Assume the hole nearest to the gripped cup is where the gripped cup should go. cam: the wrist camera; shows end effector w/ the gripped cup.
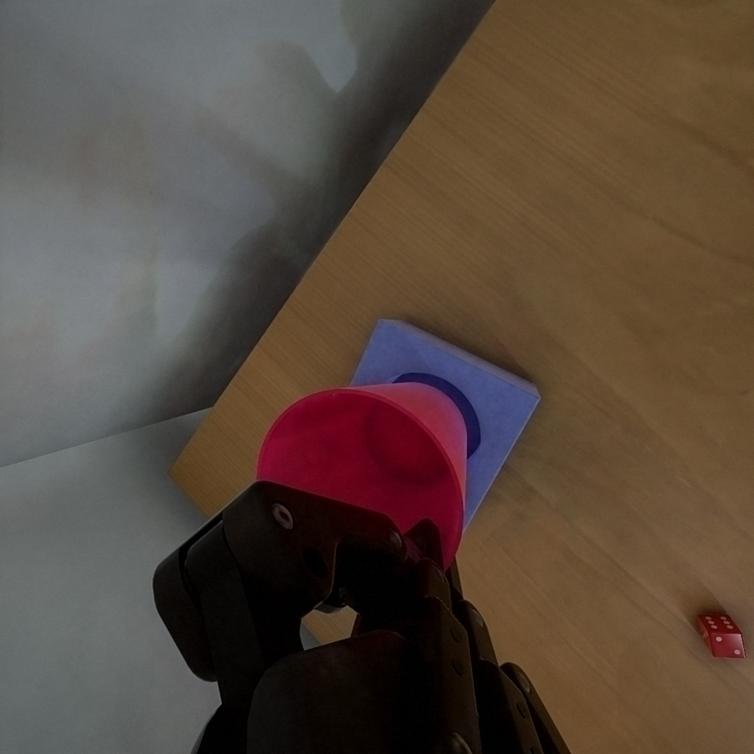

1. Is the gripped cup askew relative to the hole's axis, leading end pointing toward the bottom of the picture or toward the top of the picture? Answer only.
Up
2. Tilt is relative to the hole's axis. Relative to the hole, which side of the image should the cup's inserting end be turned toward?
Left
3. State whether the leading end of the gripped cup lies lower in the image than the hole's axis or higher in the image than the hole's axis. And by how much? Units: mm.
Higher, 1 mm
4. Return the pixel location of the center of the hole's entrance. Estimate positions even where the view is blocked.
(417, 433)
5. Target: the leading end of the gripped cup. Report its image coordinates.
(413, 434)
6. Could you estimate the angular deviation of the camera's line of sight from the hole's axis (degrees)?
18.9°
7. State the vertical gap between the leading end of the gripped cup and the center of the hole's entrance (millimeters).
4 mm
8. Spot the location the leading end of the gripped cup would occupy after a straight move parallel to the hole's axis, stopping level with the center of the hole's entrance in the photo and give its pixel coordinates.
(415, 432)
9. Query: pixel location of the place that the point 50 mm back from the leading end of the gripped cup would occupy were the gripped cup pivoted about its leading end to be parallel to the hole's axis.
(387, 462)
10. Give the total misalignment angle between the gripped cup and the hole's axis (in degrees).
2.8°
